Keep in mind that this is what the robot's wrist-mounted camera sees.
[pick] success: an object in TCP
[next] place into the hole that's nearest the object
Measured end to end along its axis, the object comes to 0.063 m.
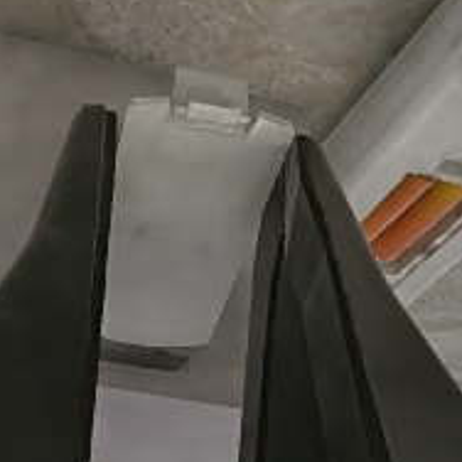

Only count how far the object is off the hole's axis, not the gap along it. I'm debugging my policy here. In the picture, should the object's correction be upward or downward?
Upward
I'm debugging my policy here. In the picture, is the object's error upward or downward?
Downward
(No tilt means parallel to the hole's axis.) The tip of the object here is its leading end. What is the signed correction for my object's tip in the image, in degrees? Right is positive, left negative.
-7°
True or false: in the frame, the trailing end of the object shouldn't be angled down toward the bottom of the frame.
False
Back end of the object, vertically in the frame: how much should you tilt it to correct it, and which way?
9°, down
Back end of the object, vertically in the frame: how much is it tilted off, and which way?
9°, up
